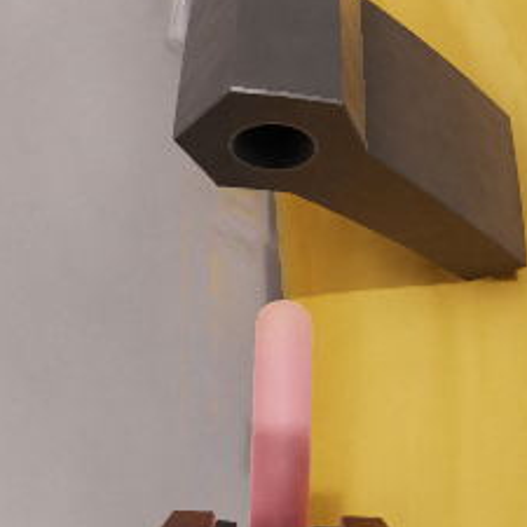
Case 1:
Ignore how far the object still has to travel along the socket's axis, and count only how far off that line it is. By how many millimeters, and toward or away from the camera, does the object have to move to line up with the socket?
4 mm away from the camera.

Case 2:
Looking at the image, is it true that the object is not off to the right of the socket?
No

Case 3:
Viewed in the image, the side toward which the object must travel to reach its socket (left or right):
Left

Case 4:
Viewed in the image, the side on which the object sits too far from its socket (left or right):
Right
